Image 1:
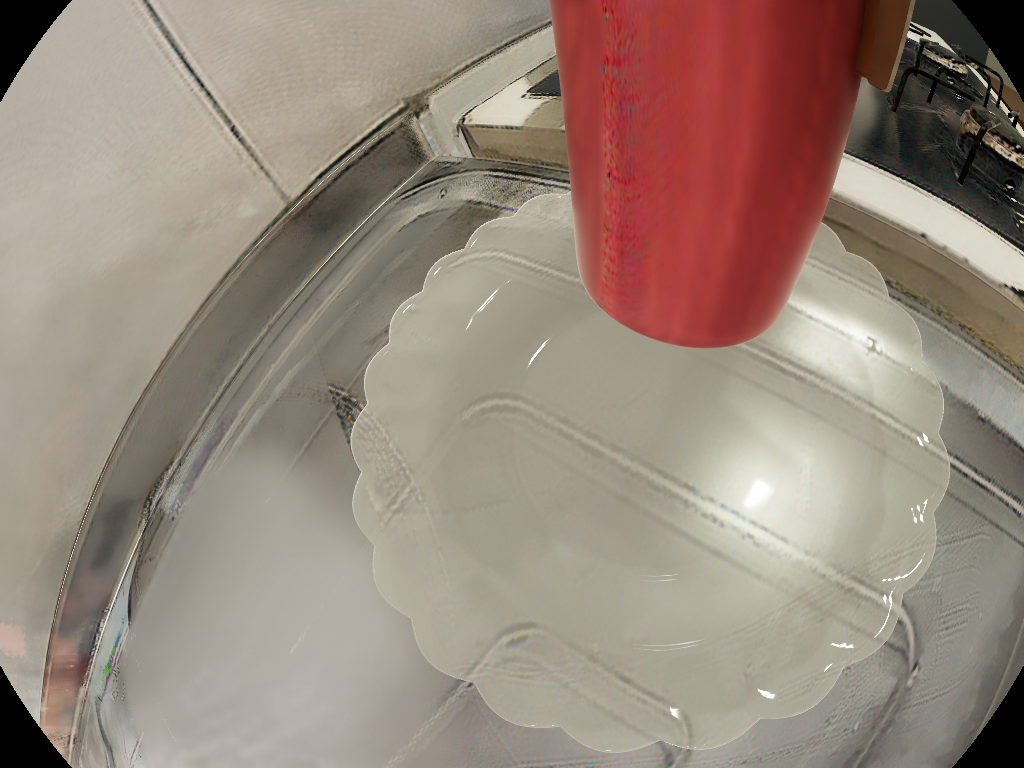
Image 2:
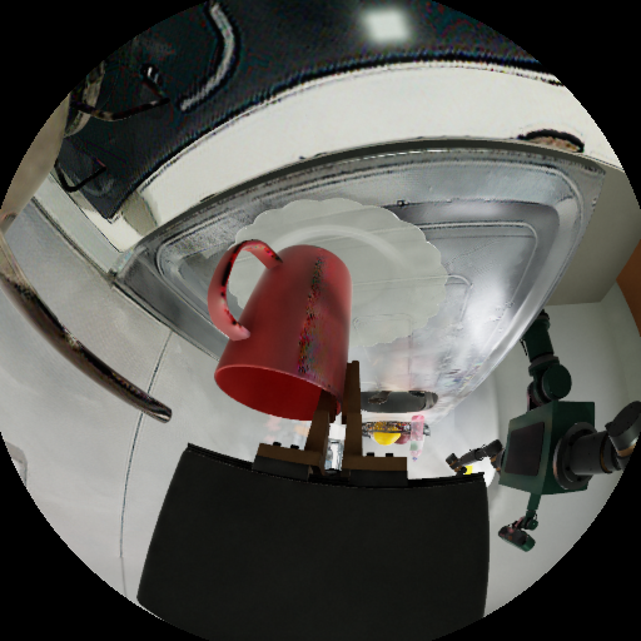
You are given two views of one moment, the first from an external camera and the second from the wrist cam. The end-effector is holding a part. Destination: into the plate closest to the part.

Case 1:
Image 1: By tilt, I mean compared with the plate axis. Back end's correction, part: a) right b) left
b
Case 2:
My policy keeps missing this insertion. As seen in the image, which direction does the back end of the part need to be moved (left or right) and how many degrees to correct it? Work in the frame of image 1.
Left, 5 degrees
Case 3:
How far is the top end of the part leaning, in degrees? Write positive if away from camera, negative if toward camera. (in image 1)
+9°
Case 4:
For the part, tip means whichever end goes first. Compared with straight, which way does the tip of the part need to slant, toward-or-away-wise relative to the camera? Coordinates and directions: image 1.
Away from the camera
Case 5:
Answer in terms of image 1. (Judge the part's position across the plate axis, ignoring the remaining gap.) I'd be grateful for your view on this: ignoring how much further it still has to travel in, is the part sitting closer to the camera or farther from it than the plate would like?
farther
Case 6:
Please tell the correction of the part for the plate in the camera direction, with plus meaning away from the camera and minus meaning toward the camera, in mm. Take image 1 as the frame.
-41 mm
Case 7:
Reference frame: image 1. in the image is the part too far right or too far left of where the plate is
too far right
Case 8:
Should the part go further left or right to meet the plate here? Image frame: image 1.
left
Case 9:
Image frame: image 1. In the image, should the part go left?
Yes
